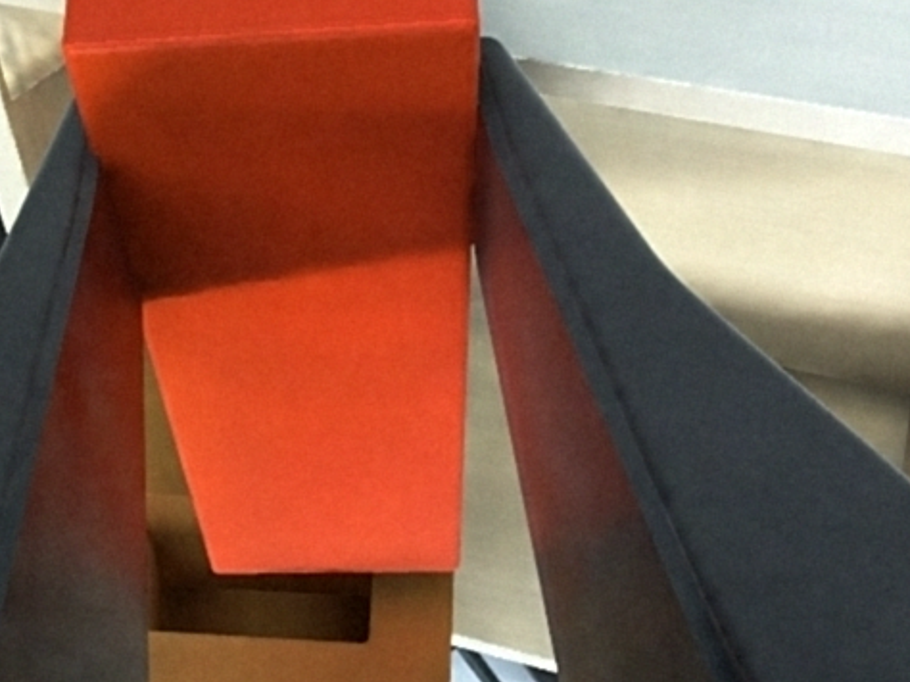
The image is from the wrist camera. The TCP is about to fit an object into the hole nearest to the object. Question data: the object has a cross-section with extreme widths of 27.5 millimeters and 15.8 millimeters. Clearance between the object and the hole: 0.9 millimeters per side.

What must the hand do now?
Twist the object 4° clockwise, as seen from its rear end. Shift the object 11.0 mm to the left and 2.4 mm nearer to the camera. Then push it straight in.

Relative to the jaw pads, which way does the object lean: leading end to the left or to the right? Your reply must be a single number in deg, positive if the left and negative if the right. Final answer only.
0

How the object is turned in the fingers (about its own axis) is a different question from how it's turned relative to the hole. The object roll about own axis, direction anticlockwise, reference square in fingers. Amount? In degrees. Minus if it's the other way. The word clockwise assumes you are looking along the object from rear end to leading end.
-5
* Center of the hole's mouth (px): (246, 566)
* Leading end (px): (334, 509)
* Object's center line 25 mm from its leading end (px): (322, 405)
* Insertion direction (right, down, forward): [0.15, 0.50, 0.85]
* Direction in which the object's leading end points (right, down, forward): [0.15, 0.48, 0.86]
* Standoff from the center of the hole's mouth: 6.0 mm
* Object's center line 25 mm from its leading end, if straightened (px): (322, 401)
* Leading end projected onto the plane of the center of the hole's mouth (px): (337, 532)
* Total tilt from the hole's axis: 1°
